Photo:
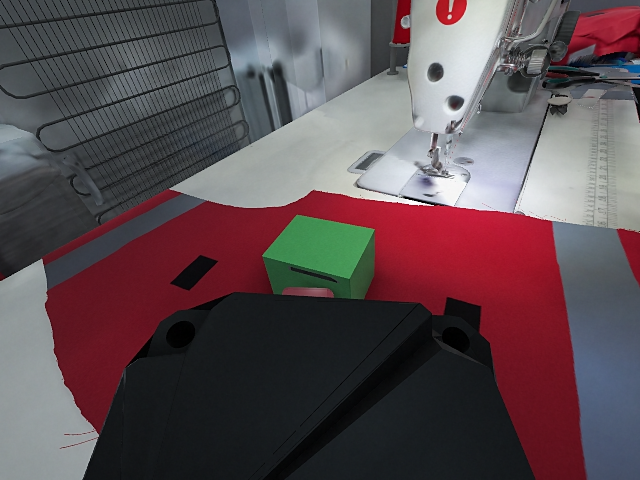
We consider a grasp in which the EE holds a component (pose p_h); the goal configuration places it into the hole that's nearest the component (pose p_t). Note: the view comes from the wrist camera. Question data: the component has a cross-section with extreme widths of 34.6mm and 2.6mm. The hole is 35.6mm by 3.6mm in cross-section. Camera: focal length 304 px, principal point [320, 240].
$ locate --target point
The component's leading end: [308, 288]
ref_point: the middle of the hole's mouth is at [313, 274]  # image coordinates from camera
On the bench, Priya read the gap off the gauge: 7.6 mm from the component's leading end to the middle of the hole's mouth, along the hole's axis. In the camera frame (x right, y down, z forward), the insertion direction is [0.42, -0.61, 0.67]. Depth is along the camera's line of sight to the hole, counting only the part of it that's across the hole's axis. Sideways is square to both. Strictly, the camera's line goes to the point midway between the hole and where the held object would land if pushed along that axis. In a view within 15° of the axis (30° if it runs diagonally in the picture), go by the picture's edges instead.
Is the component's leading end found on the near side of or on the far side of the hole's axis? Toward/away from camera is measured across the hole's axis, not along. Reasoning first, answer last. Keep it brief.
Leading end at [308, 288], hole at [313, 274]
Gap along the axis ≈ 7.6 mm
Pushed straight in, it lands at [313, 281]
Its miss has a component of 5.5 px to the far side
Scale that way ≈ 0.84 px/mm
Offset = 5.5 / 0.84 = 6.5 mm
So: Far side

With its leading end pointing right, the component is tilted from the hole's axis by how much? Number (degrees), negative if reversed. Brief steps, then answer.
Leading end at [308, 288]
10 mm back along its center line: [307, 300]
If it were straight, that would be at [301, 299]
The difference has a component of 6.2 px right
At about 1.5 px/mm, that's 6.2 / 1.5 = 4.1 mm
Its tail end leans asin(4.1 / 10) = 24° that way, so its leading end points left
So: -24

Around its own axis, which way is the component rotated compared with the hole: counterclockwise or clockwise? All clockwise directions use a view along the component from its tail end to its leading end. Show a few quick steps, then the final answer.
Across its leading end, its midline runs from [285, 288] to [331, 289]
Matched to the hole, that would run from [285, 290] to [331, 286]
So it's rolled about 11° clockwise
So: Clockwise

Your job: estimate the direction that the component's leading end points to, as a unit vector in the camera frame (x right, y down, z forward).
[-0.01, -0.69, 0.73]
